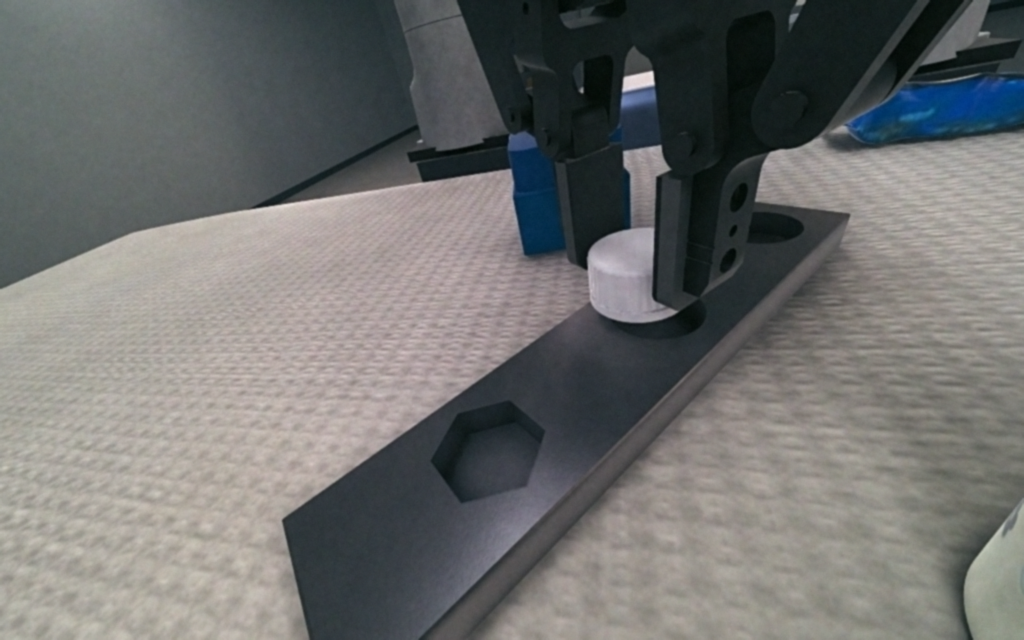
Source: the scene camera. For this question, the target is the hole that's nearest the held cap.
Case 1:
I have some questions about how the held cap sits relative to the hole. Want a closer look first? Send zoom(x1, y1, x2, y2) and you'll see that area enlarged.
zoom(510, 200, 730, 420)
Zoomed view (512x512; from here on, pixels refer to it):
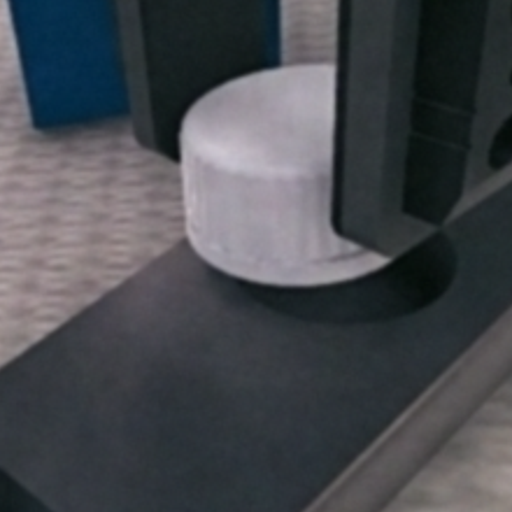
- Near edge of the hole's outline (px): [339, 324]
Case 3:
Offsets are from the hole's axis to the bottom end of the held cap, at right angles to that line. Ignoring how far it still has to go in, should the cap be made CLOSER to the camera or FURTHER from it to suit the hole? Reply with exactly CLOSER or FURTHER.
FURTHER
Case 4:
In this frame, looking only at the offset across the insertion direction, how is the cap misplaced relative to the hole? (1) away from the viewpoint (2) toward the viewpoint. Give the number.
2
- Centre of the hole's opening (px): [339, 255]
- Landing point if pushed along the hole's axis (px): [297, 271]
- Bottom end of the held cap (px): [297, 220]
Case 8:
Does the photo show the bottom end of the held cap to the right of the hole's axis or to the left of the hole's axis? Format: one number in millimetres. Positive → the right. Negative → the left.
-6
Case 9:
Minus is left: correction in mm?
6 mm
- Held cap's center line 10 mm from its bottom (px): [296, 161]
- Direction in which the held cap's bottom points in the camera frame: [0.21, 0.79, 0.57]
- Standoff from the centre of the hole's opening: 10 mm
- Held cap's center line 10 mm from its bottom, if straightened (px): [297, 162]
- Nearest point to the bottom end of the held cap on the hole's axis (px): [340, 204]
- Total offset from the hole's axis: 7 mm
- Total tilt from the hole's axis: 1°
